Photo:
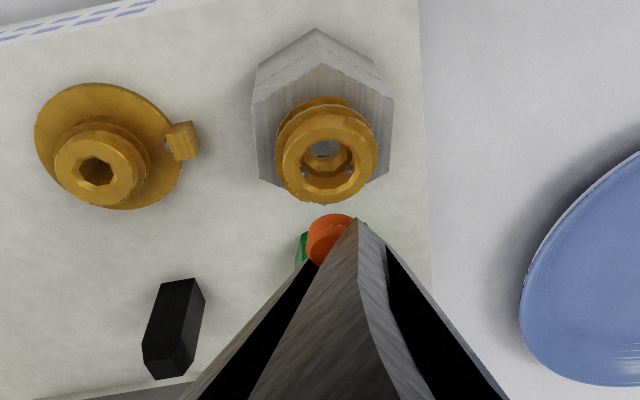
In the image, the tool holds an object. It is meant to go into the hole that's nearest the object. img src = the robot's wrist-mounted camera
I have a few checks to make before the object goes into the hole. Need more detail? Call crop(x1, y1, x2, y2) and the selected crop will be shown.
crop(260, 120, 450, 310)
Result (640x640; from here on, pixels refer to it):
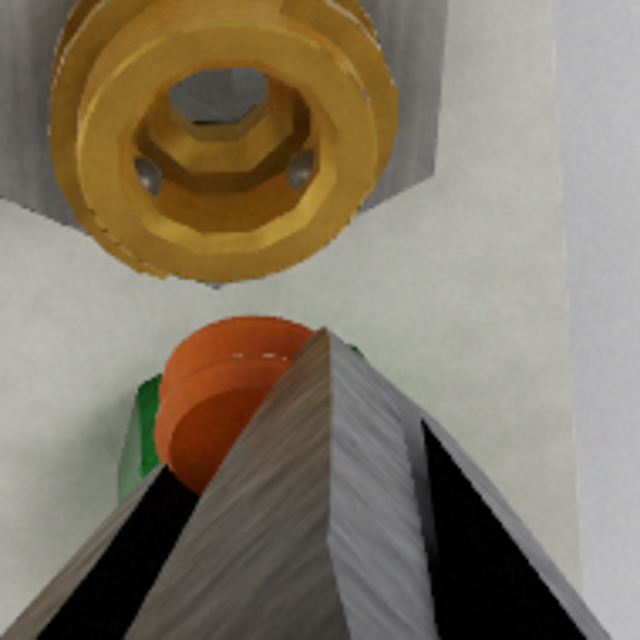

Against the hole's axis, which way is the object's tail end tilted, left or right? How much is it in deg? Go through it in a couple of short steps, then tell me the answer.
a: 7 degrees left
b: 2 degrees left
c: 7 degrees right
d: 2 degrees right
Leading end at [256, 380]
10 mm back along its center line: [252, 489]
If it were straight, that would be at [272, 488]
The difference has a component of 20.2 px left
At about 17.45 px/mm, that's 20.2 / 17.45 = 1.2 mm
Its tail end leans asin(1.2 / 10) = 7° that way, so its leading end points right
Answer: a

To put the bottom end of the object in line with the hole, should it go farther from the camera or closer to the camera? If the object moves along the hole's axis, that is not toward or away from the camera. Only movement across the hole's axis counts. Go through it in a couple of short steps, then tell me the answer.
Leading end at [256, 380], hole at [227, 160]
Gap along the axis ≈ 12.4 mm
Pushed straight in, it lands at [240, 269]
Its miss has a component of 109.6 px farther from the camera
Scale that way ≈ 12.45 px/mm
Offset = 109.6 / 12.45 = 8.8 mm
Answer: closer

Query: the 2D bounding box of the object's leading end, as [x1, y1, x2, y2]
[161, 302, 352, 452]

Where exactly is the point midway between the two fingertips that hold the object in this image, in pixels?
[274, 438]

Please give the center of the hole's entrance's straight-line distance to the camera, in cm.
10.1 cm

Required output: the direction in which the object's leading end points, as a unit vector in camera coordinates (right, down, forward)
[0.05, -0.56, 0.82]

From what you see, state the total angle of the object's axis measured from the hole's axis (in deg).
7 degrees
